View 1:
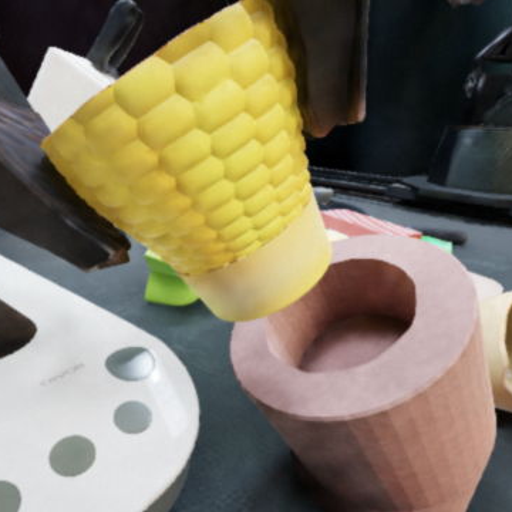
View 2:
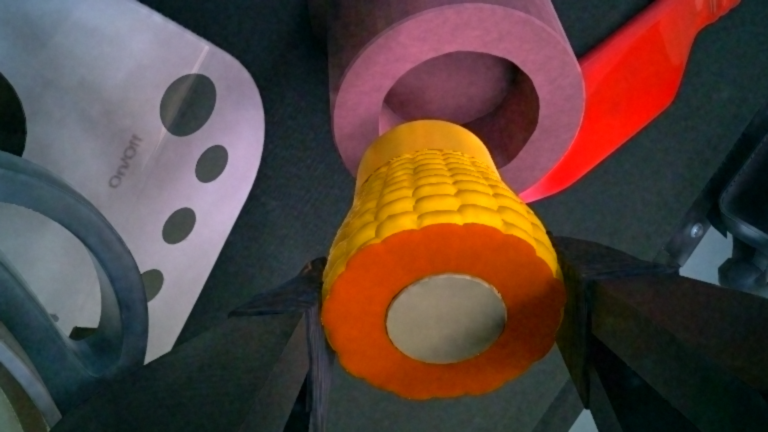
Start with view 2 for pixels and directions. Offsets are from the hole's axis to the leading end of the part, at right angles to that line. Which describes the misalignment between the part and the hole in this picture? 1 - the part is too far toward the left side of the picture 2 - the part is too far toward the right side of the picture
1
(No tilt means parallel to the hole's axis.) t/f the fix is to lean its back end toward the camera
false
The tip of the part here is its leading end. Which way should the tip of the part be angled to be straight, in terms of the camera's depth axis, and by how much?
Toward the camera, 5.6°
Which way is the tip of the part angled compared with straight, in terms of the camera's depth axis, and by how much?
Away from the camera, 5.6°
